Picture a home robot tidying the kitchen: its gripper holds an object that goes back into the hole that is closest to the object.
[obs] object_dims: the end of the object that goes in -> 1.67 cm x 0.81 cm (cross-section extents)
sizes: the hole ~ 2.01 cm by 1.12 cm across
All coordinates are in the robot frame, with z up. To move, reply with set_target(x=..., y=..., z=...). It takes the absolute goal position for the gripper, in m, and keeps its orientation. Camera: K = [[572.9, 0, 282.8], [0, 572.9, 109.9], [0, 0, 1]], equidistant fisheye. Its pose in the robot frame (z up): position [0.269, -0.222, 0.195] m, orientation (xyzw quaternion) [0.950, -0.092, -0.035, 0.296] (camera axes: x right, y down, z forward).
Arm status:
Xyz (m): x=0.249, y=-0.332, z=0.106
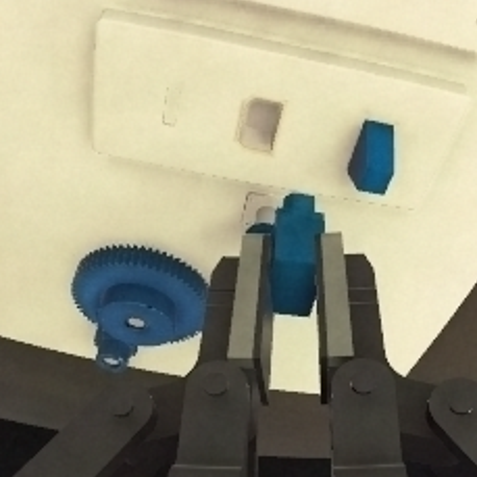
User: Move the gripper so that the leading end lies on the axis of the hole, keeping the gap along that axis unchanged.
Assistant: set_target(x=0.239, y=-0.325, z=0.106)

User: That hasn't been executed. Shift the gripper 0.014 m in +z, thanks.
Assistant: set_target(x=0.249, y=-0.332, z=0.120)
